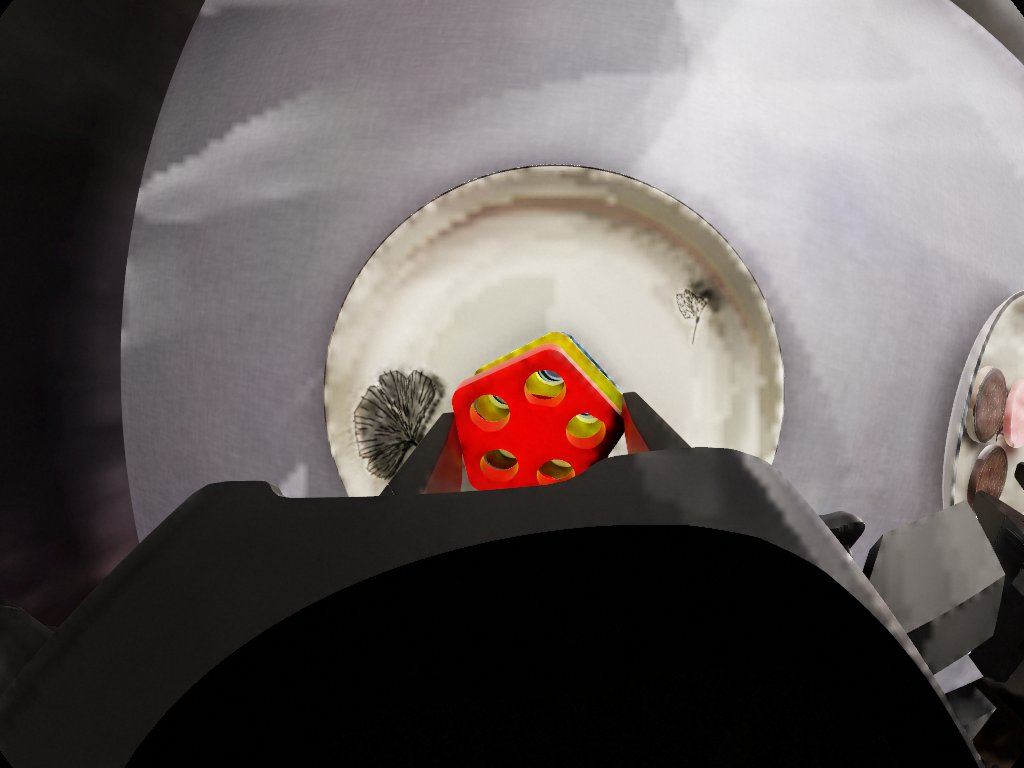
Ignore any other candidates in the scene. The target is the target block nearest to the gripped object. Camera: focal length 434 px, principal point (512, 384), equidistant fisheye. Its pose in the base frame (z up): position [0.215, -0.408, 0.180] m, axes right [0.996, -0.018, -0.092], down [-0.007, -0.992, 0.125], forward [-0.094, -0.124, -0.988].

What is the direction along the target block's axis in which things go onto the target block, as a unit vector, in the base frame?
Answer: [0.00, 0.00, -1.00]

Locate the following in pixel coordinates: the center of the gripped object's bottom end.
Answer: (535, 426)

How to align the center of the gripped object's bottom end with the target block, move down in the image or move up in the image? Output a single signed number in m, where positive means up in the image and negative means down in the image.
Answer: 0.0025

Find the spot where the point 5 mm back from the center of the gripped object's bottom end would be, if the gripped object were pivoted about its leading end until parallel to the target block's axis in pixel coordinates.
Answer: (534, 429)

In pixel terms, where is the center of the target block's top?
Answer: (545, 411)

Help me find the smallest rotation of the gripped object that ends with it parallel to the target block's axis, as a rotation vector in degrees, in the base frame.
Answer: [-13, -2, 0]

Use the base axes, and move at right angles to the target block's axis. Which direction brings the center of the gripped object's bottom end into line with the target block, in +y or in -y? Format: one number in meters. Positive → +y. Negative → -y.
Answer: 0.0024

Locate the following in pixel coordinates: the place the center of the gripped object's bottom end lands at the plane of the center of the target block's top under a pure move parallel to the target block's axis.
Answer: (536, 418)

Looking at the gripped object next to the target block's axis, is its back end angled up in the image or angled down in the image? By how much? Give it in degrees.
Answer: down, 13 degrees

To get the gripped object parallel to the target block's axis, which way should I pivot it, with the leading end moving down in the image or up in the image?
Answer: down

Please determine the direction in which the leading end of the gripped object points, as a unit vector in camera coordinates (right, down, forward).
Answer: [0.06, -0.34, 0.94]

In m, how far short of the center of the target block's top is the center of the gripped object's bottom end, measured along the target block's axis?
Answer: Hard to tell when looking along the axis: about 0.0030 to 0.0190 m. A look from the side would settle it.

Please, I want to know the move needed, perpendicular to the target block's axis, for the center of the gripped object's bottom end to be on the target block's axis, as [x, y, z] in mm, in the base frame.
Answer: [2.9, 2.4, 0.0]

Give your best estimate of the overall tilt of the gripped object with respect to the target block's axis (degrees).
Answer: 13 degrees
